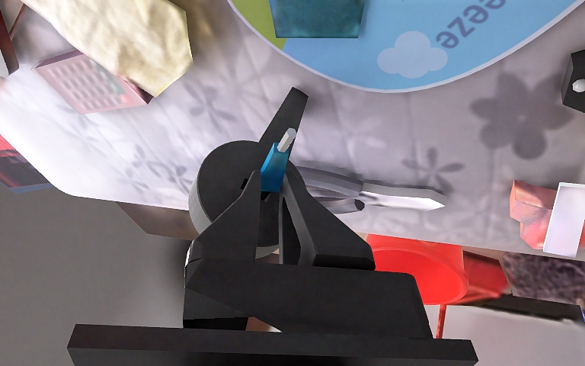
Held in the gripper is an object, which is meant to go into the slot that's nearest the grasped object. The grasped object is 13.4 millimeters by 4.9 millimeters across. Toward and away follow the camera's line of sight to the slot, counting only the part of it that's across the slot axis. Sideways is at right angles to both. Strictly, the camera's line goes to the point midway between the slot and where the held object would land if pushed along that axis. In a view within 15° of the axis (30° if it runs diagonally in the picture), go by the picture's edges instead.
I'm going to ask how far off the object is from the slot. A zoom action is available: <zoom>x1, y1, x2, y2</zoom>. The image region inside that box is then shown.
<zoom>220, 120, 350, 250</zoom>
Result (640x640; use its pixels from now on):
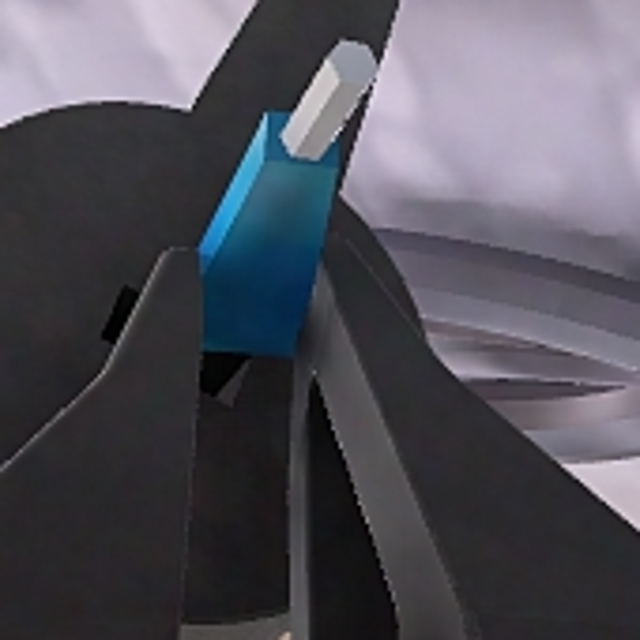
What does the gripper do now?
Swing the object's rear end 8 degrees right and 9 degrees to the far side, pivoting on its leading end. Turn it 17 degrees clockwise, as seen from its rear end. Move the object 3.8 mm left and 1.0 mm to the far side. Then slide it straight in.
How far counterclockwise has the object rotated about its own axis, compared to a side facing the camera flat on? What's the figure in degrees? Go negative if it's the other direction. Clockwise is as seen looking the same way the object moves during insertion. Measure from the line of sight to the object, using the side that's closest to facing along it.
14
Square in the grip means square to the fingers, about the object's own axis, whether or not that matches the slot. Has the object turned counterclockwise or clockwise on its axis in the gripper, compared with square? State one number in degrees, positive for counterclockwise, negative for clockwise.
-1
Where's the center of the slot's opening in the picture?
(177, 345)
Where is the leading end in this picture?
(234, 333)
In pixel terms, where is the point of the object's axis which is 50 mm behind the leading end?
(332, 76)
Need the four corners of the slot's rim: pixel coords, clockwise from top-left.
(124, 284), (253, 353), (231, 406), (99, 336)
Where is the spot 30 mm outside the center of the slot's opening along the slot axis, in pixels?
(285, 209)
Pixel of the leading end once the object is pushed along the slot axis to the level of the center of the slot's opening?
(200, 374)
